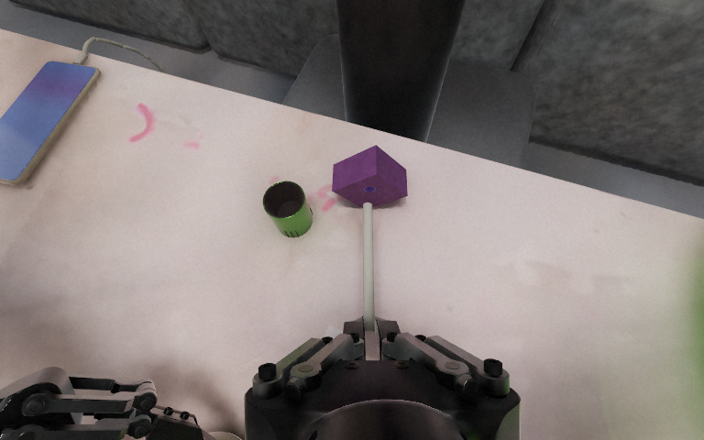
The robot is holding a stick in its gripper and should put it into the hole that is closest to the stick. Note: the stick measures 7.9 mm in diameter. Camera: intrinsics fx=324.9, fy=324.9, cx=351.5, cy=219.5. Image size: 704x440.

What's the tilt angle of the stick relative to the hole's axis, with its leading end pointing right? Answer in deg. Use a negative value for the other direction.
-1
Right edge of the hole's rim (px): (375, 189)
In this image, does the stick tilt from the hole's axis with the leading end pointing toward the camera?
No
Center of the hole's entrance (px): (369, 189)
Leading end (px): (367, 204)
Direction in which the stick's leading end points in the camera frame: [0.02, -0.84, 0.54]
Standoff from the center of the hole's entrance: 12.9 mm
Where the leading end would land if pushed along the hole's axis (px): (367, 191)
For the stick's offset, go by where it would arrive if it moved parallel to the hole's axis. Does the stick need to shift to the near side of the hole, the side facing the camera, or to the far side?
near
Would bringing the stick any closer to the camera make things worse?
No
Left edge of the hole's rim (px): (364, 189)
